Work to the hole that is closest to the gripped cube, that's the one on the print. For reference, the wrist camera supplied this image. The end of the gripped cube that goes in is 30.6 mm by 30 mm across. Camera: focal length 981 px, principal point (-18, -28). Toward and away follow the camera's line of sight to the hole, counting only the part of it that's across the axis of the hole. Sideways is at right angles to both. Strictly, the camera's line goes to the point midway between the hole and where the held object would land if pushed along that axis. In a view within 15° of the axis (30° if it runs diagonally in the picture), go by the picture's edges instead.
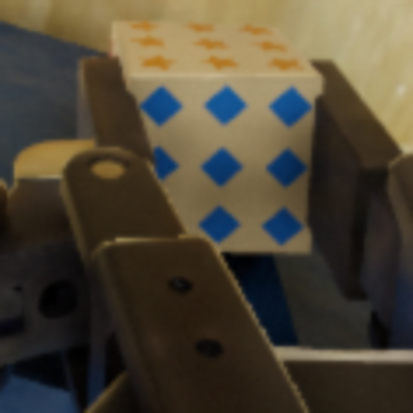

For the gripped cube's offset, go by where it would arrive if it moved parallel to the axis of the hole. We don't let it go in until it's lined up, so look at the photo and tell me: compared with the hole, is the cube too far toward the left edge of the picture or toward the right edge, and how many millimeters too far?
Toward the left edge, 1.7 mm
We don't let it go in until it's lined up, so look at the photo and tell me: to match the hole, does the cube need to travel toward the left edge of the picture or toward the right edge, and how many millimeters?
Toward the right edge, 1.7 mm
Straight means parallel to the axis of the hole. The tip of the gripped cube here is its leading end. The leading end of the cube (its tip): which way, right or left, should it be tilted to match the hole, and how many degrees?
Left, 16.0°
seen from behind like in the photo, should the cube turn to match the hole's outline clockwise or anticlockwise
clockwise
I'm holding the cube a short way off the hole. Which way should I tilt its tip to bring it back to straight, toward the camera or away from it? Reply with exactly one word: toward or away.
away
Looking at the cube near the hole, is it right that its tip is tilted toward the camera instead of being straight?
Yes
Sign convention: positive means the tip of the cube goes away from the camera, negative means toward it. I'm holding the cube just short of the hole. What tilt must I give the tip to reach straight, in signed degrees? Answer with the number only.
2.8
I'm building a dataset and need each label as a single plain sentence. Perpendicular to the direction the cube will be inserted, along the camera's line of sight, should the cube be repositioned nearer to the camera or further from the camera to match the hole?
It should be repositioned nearer to the camera.
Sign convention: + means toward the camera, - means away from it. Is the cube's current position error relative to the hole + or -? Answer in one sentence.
The error is -.
